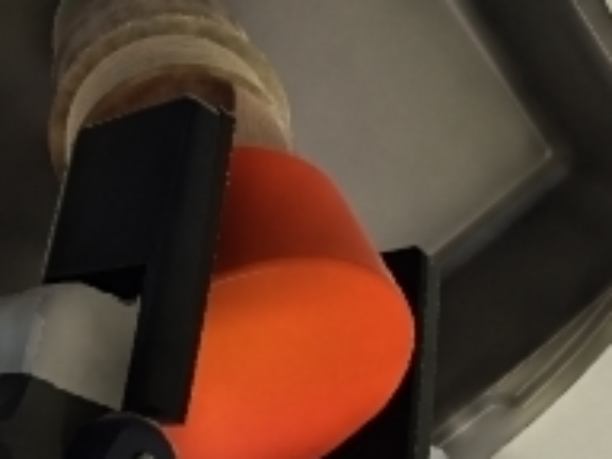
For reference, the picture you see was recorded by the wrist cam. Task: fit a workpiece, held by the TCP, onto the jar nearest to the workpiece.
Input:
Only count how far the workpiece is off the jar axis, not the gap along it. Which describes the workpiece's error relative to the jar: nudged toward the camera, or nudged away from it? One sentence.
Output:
It's nudged away from the camera.
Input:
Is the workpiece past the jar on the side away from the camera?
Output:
Yes
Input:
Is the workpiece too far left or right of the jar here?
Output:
left
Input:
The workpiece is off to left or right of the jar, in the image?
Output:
Left
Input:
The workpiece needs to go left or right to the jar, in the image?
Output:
Right
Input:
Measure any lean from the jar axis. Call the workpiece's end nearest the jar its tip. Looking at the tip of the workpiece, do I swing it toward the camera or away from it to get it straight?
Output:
Away
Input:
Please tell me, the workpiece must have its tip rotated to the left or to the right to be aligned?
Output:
To the right.
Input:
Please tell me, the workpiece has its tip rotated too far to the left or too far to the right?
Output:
Too far to the left.
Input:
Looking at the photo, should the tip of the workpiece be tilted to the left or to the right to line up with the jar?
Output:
To the right.
